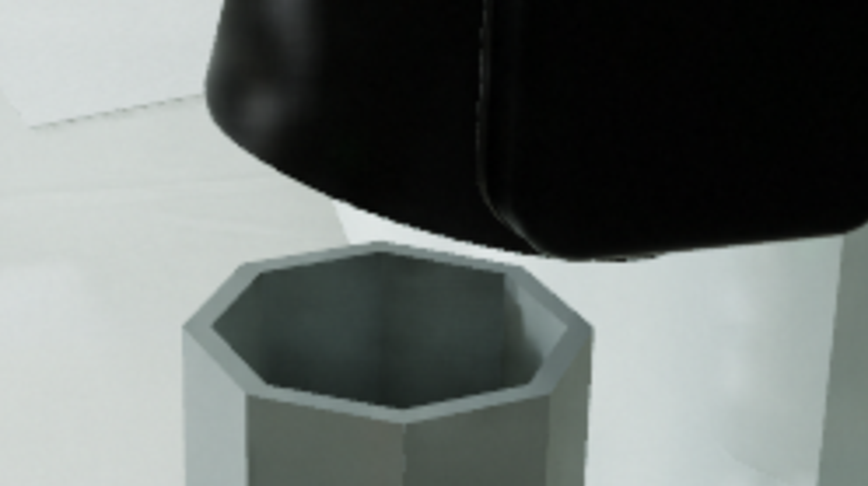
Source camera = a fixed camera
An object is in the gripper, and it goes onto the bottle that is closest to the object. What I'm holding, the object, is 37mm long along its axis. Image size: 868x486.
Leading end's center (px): (448, 171)
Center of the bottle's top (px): (391, 326)
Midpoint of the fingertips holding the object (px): (560, 131)
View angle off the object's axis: 75 deg
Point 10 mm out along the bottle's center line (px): (395, 161)
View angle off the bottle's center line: 63 deg
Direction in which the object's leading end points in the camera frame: [-0.31, 0.89, 0.33]
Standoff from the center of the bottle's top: 9 mm
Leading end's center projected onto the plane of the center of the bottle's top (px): (444, 313)
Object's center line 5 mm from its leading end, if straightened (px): (451, 86)
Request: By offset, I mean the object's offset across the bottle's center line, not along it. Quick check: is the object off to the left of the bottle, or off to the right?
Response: It's off to the right.
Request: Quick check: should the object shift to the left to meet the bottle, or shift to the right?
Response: It should shift to the left.
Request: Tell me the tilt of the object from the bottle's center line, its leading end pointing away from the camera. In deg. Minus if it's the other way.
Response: -8
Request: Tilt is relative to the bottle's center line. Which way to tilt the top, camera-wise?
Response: Toward the camera.
